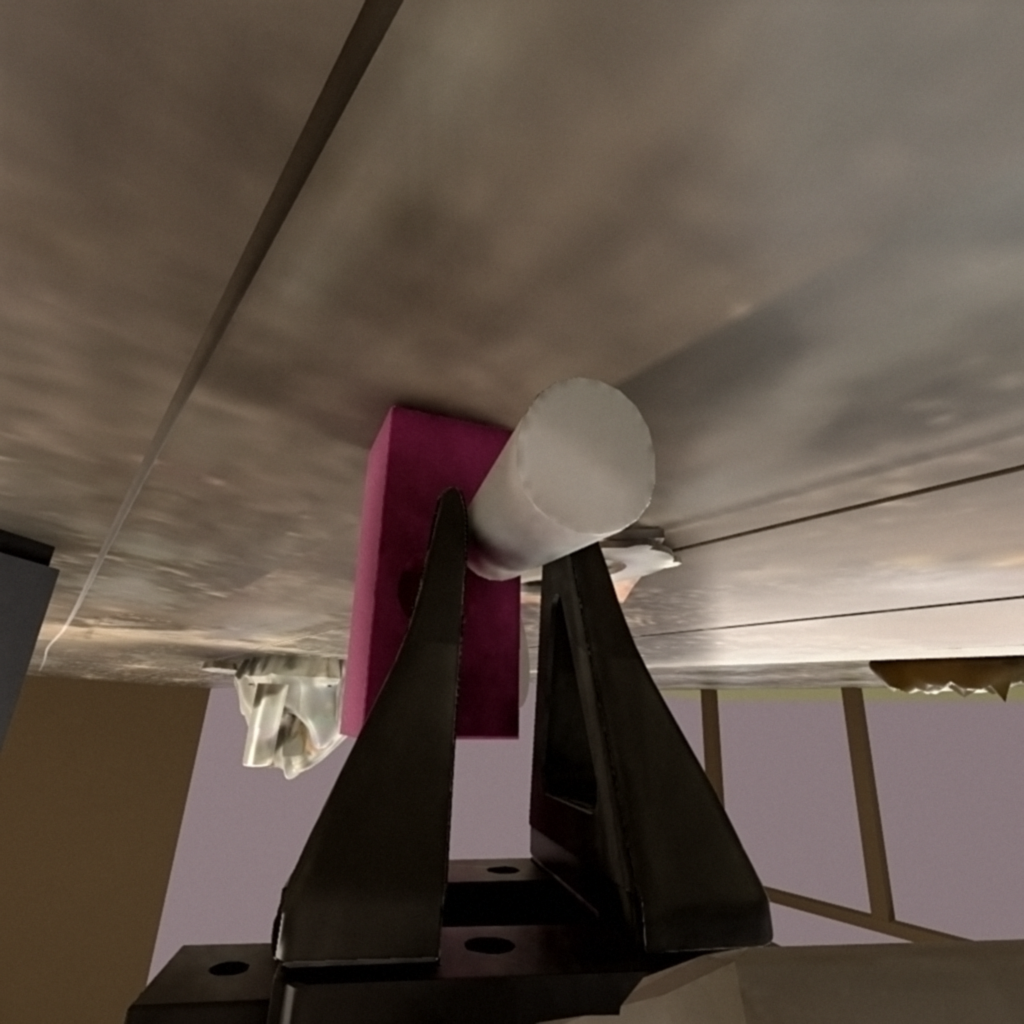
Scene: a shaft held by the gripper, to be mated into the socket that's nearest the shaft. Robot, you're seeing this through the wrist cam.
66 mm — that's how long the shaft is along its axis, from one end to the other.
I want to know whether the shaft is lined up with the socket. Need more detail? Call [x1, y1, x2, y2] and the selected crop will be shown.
[330, 210, 800, 680]
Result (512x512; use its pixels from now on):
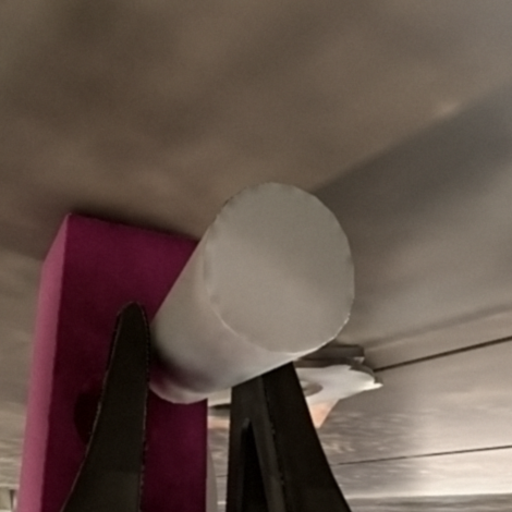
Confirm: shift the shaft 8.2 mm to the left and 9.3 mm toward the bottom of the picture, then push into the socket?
Not yet. Swing the shaft's back end 10° to the right and 6° toward the top of the picture, pivoting on its leading end. Then make that move, and slide it straight in.
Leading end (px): (181, 358)
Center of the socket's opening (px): (118, 413)
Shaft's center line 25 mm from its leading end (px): (209, 335)
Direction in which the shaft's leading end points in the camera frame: [-0.23, 0.20, 0.95]
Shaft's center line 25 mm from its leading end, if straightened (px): (232, 322)
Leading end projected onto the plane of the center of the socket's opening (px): (153, 376)
